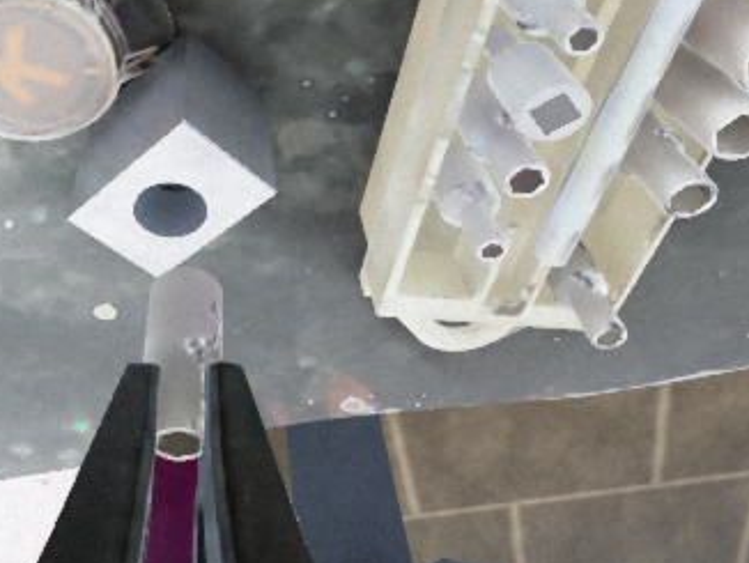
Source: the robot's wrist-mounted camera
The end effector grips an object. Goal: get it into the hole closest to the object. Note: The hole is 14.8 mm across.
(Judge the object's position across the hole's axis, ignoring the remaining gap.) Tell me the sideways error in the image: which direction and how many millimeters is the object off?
Right, 3.7 mm

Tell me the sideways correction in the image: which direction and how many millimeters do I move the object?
Left, 3.7 mm

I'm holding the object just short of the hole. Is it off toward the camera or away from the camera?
It's off toward the camera.

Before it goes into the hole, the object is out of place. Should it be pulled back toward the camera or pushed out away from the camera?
Pushed out
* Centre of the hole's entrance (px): (170, 210)
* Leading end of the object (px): (186, 289)
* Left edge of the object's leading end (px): (151, 287)
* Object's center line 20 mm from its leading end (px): (180, 407)
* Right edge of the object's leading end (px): (222, 291)
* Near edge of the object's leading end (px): (188, 265)
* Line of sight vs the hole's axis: 45.0°
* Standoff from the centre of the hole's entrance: 20.0 mm
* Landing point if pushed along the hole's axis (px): (189, 204)
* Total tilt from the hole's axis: 0.7°
